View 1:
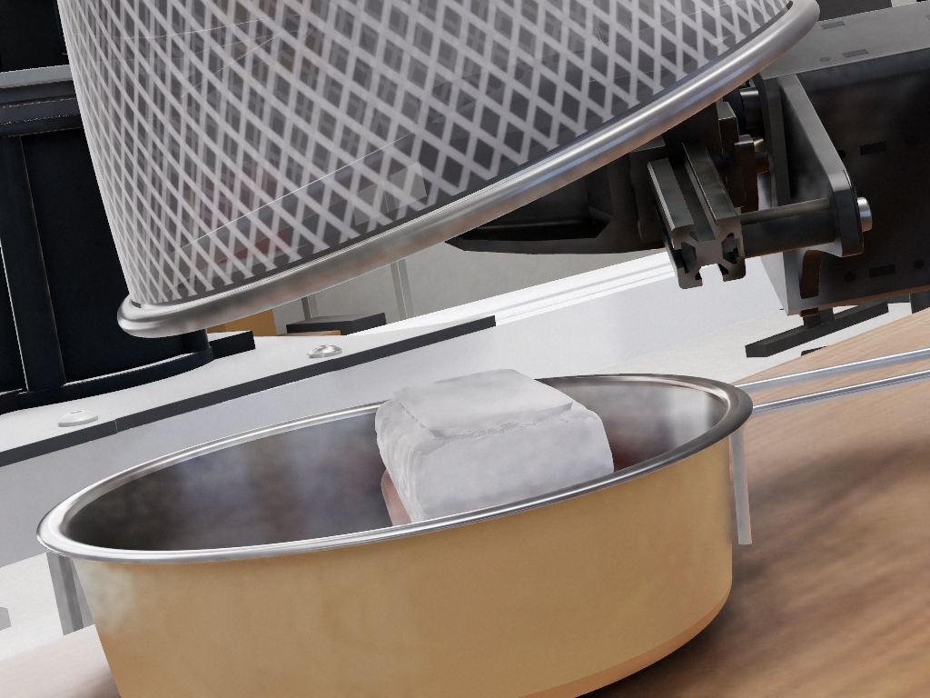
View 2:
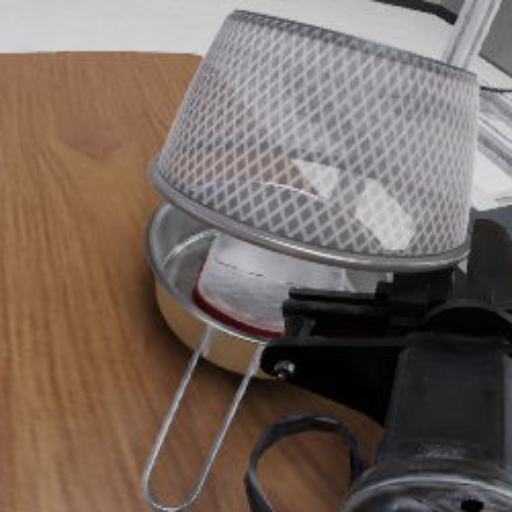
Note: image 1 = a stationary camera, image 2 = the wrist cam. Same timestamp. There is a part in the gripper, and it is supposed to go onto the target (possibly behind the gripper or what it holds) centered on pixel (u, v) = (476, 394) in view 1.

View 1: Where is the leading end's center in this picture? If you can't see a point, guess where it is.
(465, 177)

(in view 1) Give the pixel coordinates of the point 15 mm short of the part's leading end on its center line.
(423, 85)

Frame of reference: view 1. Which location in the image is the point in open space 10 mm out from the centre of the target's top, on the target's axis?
(465, 329)

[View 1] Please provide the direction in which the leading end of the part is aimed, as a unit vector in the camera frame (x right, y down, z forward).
[0.41, 0.89, 0.21]

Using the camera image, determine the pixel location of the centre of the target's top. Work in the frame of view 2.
(280, 261)

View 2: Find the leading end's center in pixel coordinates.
(312, 200)

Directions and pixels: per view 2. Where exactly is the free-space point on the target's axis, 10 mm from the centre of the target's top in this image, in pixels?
(287, 240)

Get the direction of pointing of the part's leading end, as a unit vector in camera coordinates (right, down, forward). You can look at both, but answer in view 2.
[-0.28, 0.90, 0.34]

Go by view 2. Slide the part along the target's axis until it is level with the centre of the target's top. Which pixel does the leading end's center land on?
(289, 271)

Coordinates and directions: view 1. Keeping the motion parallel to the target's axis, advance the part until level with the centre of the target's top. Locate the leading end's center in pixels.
(500, 386)

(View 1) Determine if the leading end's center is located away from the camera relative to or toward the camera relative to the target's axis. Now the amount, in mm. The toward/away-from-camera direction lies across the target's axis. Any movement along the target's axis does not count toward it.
5 mm away

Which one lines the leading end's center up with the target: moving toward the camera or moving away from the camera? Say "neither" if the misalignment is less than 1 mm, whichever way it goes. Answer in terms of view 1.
Toward

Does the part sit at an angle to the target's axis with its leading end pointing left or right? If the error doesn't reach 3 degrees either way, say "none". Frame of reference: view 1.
Right

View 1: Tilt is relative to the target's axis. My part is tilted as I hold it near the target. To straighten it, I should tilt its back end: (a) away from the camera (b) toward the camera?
a

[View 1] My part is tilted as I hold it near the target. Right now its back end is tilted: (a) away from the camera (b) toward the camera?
b

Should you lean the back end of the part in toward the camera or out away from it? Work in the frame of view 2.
toward

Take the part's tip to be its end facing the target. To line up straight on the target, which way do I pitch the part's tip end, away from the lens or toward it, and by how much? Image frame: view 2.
Away from the lens, 15°
